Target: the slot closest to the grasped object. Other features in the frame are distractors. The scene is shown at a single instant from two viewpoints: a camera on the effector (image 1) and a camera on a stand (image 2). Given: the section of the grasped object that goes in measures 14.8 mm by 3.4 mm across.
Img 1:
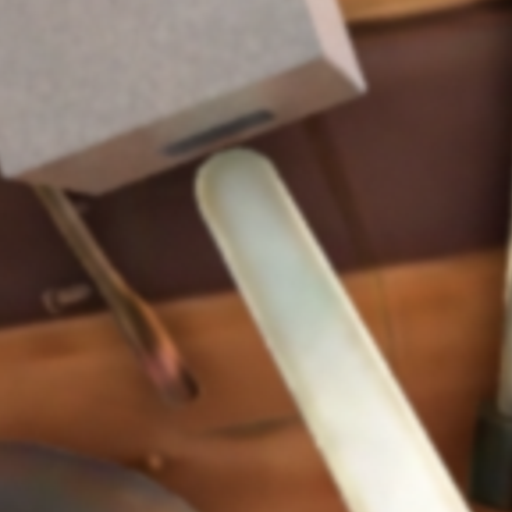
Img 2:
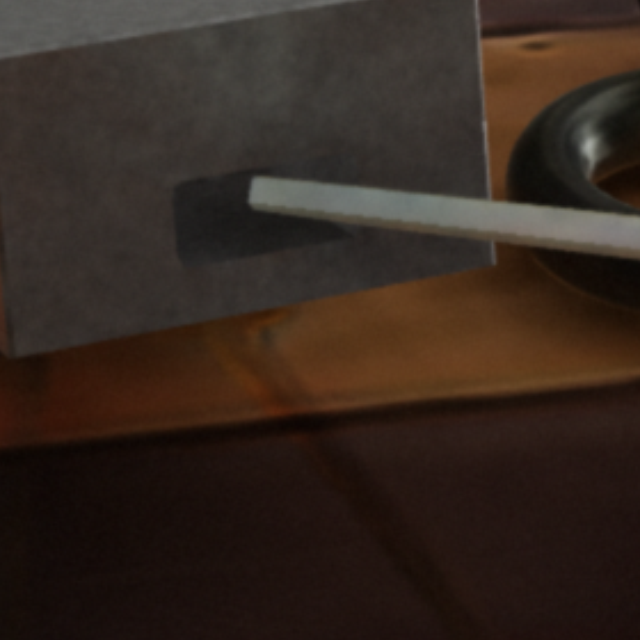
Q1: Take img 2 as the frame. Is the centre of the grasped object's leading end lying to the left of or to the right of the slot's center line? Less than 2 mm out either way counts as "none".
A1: none
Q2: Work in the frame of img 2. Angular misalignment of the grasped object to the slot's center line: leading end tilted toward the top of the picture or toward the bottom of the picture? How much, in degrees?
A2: 8° down
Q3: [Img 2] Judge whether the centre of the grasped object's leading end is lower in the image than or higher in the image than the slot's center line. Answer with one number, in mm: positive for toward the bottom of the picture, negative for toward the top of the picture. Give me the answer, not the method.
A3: -2
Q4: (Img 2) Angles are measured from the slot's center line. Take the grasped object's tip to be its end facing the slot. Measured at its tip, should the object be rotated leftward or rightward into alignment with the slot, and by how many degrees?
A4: Rightward, 11°
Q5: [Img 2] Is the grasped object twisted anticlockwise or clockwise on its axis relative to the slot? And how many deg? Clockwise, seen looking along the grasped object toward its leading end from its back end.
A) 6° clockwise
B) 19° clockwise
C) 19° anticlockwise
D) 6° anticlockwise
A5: B
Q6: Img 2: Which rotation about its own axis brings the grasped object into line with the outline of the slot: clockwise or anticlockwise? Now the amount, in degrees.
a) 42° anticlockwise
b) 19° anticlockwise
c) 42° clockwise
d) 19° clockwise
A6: b
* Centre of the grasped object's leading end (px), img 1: (219, 155)
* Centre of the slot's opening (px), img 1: (216, 134)
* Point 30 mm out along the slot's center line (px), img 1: (270, 300)
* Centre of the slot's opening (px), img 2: (268, 209)
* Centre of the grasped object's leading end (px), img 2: (281, 197)
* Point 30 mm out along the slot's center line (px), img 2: (379, 280)
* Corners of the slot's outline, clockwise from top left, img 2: (170, 183), (356, 150), (363, 235), (178, 270)
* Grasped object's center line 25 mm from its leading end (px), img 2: (419, 213)
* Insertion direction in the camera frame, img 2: [-0.36, -0.21, 0.91]
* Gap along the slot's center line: 4 mm
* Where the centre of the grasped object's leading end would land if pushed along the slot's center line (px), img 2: (266, 187)
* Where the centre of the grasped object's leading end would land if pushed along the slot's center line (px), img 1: (211, 132)
